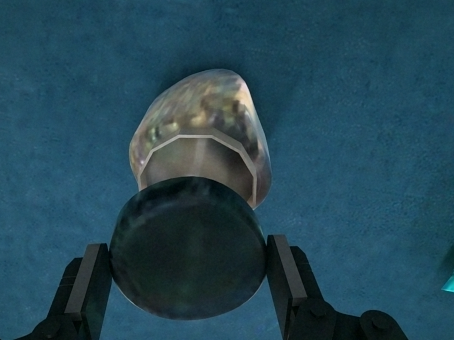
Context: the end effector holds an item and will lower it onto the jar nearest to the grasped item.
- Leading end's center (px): [190, 243]
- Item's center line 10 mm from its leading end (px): [190, 258]
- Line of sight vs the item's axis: 39.5°
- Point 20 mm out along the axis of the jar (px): [192, 211]
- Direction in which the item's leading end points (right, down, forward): [-0.10, -0.48, 0.87]
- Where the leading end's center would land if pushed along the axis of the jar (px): [197, 205]
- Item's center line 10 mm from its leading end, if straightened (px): [187, 257]
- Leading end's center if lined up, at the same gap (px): [189, 226]
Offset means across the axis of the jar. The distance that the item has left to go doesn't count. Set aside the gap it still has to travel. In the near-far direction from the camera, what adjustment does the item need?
Move it nearer the camera.
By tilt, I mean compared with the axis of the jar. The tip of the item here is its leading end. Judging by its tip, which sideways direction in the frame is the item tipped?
Left
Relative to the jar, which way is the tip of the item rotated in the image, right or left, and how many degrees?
Left, 8.0 degrees
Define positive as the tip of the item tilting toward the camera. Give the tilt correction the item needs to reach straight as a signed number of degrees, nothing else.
-2.2
